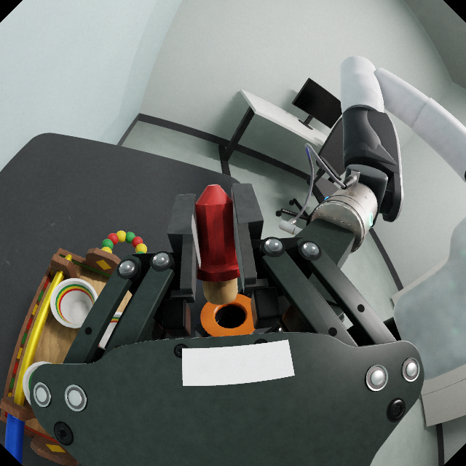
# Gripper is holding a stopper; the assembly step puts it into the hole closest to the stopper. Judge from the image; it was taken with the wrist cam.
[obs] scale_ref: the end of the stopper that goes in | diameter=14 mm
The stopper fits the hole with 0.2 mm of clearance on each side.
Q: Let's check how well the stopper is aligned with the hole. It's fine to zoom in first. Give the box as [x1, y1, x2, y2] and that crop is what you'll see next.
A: [80, 160, 310, 390]
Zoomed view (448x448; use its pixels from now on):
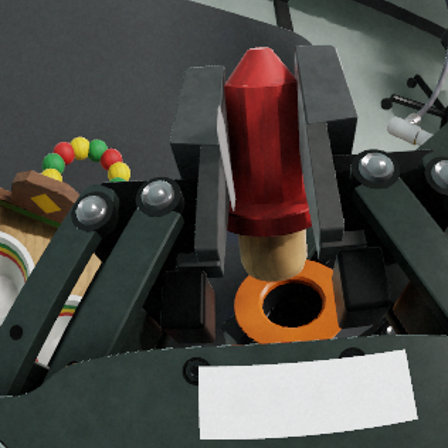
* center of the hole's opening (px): (292, 300)
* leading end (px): (274, 265)
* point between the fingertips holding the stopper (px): (260, 80)
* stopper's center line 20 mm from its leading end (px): (267, 180)
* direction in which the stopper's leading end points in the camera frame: [0.04, 0.95, 0.29]
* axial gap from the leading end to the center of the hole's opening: 13.3 mm
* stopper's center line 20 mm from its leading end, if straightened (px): (266, 194)
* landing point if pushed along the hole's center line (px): (279, 302)
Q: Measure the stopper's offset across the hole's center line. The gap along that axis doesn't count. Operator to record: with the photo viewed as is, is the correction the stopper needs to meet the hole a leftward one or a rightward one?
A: Rightward
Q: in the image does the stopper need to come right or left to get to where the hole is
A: right
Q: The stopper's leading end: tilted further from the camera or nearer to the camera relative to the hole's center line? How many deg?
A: nearer, 15 deg
